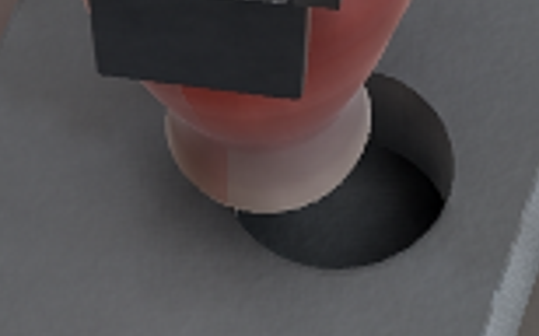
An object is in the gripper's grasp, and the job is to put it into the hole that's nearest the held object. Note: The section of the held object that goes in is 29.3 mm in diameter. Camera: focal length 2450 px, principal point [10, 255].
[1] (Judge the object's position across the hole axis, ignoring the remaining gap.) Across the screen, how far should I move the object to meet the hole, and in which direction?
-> 9.1 mm to the right
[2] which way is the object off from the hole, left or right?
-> left
